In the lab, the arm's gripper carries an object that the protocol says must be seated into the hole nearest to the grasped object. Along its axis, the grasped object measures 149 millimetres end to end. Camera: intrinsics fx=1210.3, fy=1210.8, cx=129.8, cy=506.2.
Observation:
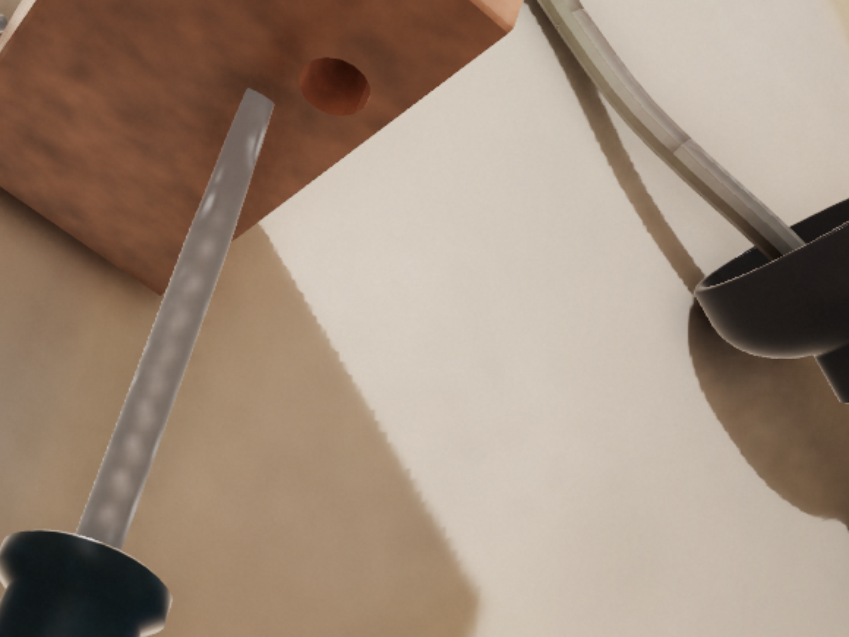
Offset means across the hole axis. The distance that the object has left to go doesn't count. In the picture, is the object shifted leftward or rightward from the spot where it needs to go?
It's shifted leftward.
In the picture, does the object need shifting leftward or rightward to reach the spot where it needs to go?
It needs shifting rightward.
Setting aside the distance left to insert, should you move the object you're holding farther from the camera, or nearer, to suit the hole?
Nearer
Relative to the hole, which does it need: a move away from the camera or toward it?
toward
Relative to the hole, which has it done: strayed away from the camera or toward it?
away
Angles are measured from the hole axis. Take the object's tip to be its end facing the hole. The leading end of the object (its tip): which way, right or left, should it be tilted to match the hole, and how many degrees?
Right, 3°
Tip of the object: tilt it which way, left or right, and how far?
3° to the right
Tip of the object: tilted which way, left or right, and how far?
3° to the left
